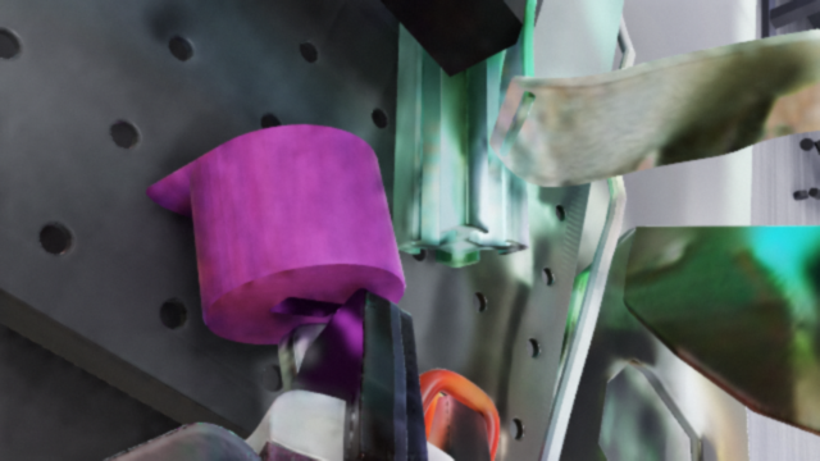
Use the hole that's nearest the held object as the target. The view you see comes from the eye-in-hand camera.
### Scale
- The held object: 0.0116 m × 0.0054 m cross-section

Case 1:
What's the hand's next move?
Swing the held object's back end 6° to the near side, pivoting on its leading end. Twist it 10° clockwise, as seen from its back end. Shift the held object 6.0 mm to the near side. Then slide it straight in.
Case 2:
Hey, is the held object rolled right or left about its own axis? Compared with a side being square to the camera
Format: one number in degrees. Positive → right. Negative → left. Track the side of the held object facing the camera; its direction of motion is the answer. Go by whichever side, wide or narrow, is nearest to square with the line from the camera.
31
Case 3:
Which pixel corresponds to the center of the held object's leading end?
(308, 326)
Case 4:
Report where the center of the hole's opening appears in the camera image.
(307, 307)
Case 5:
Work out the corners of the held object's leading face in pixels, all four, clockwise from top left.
(277, 331), (291, 322), (339, 320), (324, 329)
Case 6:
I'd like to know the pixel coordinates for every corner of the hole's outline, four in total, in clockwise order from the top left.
(266, 311), (288, 296), (346, 304), (324, 318)
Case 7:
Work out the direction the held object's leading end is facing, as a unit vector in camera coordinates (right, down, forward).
[-0.20, -0.92, 0.33]
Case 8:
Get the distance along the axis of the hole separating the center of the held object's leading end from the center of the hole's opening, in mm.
1.2 mm
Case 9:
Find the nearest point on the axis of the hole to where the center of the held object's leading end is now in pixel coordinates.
(308, 314)
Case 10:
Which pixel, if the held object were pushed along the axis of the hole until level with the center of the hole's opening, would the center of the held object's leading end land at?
(307, 319)
